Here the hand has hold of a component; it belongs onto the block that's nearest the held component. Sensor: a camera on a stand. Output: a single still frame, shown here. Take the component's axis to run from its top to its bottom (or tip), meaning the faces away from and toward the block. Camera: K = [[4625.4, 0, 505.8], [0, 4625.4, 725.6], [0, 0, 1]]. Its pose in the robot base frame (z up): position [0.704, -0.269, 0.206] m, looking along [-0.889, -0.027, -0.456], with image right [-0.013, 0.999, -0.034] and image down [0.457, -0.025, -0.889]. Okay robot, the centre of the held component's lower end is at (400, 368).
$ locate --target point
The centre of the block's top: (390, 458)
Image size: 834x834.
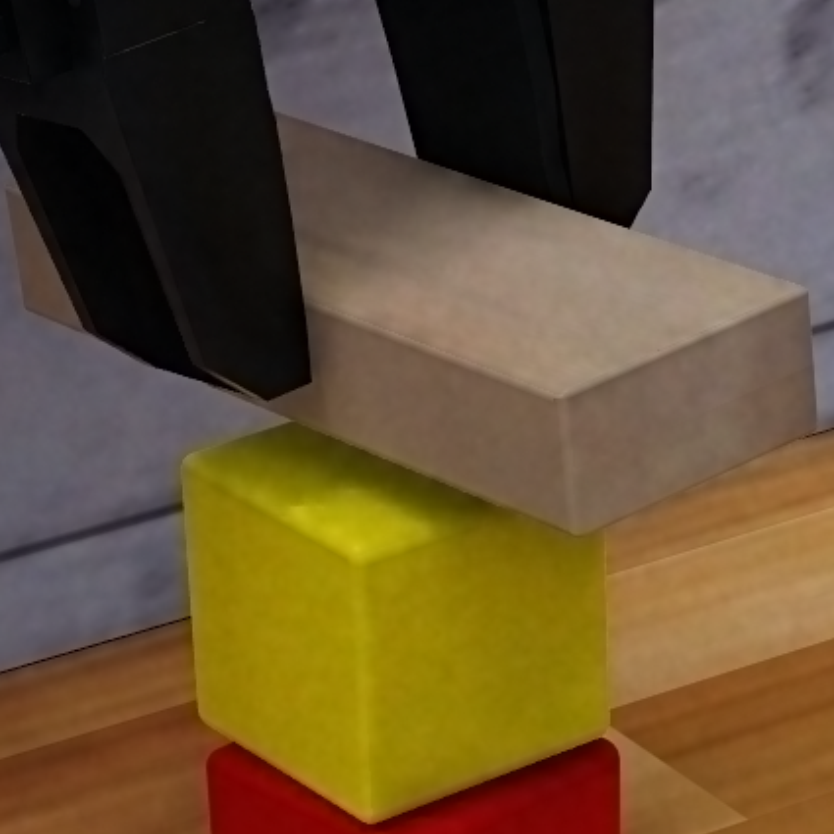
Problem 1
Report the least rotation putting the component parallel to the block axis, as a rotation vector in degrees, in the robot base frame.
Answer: [-5, 0, 0]

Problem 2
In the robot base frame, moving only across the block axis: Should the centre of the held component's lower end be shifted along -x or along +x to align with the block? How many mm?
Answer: +x, 9 mm

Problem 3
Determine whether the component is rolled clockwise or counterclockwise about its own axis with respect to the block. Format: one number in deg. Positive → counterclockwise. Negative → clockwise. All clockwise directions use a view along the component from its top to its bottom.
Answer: +1

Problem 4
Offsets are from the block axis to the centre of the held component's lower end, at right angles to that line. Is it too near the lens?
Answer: No

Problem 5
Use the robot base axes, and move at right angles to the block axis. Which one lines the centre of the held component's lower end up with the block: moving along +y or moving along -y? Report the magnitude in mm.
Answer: -y, 1 mm

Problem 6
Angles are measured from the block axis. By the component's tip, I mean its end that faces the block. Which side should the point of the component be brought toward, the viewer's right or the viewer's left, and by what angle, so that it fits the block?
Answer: The viewer's left, 5°

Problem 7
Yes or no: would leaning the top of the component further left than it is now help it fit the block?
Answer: no

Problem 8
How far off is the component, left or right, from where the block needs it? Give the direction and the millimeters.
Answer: 1 mm right

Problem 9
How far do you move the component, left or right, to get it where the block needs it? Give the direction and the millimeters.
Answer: 1 mm left
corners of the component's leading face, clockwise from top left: (21, 313), (252, 222), (824, 431), (577, 544)
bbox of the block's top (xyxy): [171, 371, 612, 553]
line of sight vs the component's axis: 68°
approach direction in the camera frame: [0.03, 0.89, 0.46]
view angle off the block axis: 66°
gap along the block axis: 6 mm
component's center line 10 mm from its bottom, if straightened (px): (395, 272)
